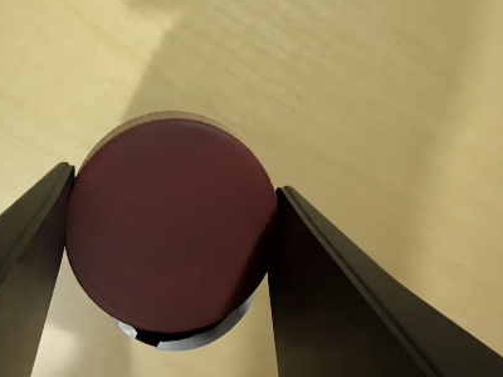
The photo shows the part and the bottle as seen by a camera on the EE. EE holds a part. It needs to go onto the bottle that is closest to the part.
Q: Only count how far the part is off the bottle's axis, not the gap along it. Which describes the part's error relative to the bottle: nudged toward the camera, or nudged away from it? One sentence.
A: It's nudged toward the camera.
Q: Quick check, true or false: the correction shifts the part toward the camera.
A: False
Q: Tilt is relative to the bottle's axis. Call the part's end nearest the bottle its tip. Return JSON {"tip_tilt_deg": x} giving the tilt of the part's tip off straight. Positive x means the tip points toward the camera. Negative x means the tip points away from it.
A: {"tip_tilt_deg": -3}
